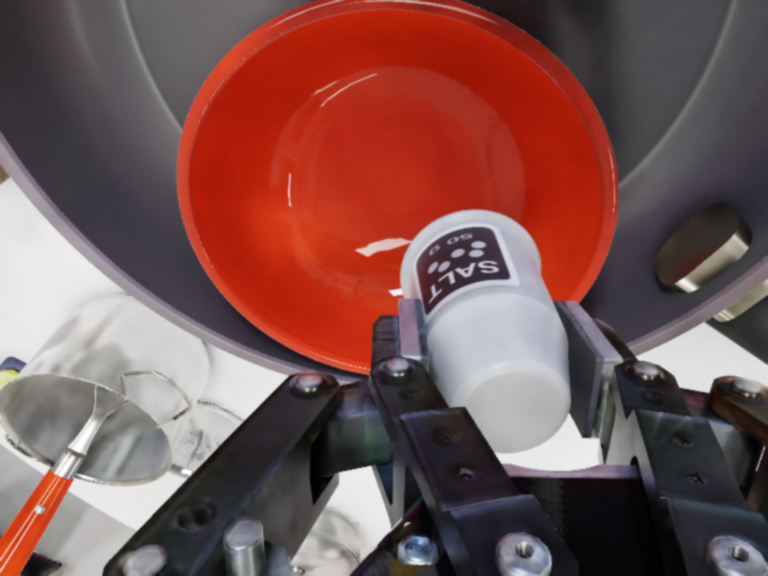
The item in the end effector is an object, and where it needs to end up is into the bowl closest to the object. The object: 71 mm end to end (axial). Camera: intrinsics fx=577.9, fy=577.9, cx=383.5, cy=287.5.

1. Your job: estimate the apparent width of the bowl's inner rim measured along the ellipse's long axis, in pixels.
417 px
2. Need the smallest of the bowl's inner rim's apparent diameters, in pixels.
358 px
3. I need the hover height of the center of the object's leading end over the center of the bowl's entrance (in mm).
25.7 mm
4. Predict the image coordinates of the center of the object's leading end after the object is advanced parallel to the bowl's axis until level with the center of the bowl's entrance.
(468, 231)
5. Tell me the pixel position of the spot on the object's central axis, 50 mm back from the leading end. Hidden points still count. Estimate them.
(496, 360)
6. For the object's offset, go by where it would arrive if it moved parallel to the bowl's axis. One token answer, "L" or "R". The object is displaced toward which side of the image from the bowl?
R
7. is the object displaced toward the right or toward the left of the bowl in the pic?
toward the right
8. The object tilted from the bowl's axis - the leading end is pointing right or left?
Left
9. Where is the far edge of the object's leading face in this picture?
(463, 331)
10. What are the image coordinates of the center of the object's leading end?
(469, 273)
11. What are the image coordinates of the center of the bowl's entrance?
(390, 229)
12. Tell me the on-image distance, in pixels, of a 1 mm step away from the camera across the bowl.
2.3
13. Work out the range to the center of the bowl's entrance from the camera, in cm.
21.8 cm
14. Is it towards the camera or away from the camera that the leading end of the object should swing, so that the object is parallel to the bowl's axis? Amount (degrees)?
Towards, 10 degrees
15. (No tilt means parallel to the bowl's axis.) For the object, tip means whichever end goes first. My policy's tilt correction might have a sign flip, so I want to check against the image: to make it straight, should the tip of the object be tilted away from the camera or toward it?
The tip should be tilted toward the camera.
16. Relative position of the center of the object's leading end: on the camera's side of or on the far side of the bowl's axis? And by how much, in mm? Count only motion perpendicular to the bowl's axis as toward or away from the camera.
Camera's side, 1.6 mm
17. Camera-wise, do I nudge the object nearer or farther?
farther
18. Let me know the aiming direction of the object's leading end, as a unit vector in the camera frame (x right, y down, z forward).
[-0.01, -0.47, 0.88]
